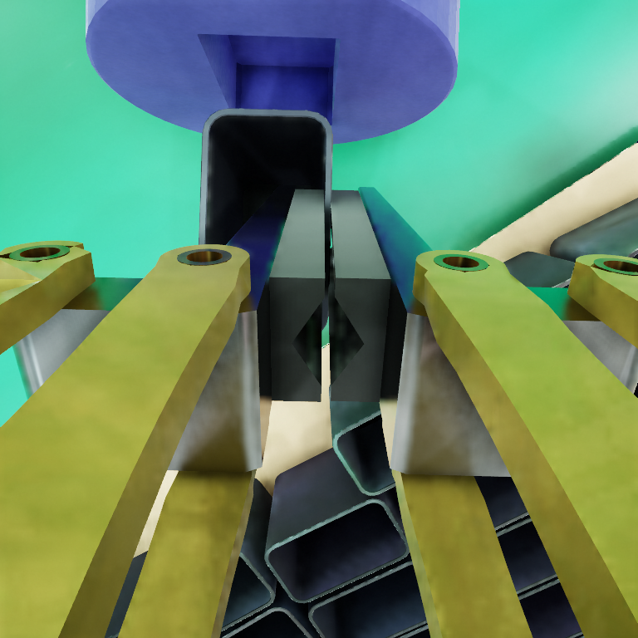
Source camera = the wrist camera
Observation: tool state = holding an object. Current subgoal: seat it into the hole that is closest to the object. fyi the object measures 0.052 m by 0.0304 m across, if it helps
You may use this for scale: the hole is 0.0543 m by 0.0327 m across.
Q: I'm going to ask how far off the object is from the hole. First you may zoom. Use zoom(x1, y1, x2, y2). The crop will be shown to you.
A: zoom(120, 0, 440, 320)
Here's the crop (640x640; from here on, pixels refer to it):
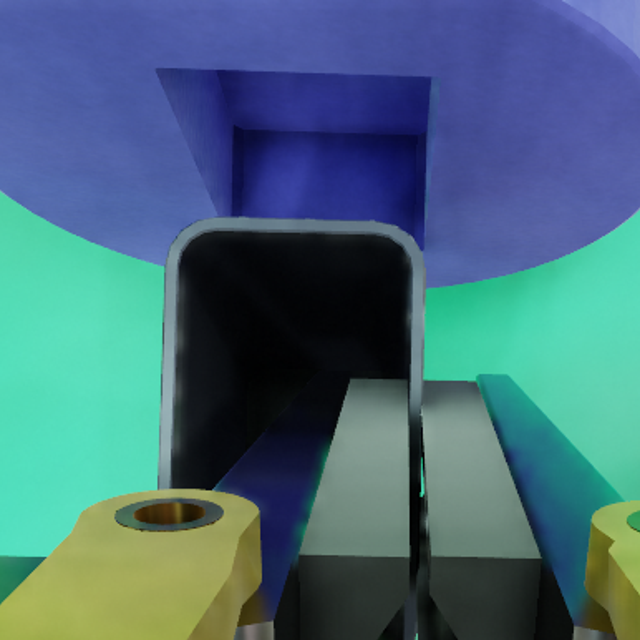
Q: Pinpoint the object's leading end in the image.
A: [315, 303]
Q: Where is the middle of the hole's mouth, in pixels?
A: [315, 179]
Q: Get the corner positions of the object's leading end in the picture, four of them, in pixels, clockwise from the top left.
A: [184, 214], [408, 219], [404, 363], [251, 360]
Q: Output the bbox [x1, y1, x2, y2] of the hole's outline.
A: [153, 67, 441, 254]
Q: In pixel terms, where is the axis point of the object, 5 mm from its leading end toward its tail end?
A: [314, 337]
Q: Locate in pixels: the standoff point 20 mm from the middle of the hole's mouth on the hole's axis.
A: [312, 321]
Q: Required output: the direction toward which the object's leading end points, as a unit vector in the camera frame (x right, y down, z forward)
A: [0.02, -1.00, 0.03]
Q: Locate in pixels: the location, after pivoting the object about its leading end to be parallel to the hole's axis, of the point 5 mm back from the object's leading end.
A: [314, 338]
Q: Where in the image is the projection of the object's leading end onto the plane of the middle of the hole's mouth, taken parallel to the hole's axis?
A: [318, 181]
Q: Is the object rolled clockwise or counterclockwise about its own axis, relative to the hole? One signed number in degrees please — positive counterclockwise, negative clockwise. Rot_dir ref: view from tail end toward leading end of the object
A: 0
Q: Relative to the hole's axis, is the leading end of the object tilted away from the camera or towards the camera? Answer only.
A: Away
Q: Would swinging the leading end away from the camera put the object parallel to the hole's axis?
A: No
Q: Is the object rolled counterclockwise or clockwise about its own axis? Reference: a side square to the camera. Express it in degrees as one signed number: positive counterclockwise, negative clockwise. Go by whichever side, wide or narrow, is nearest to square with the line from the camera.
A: 5
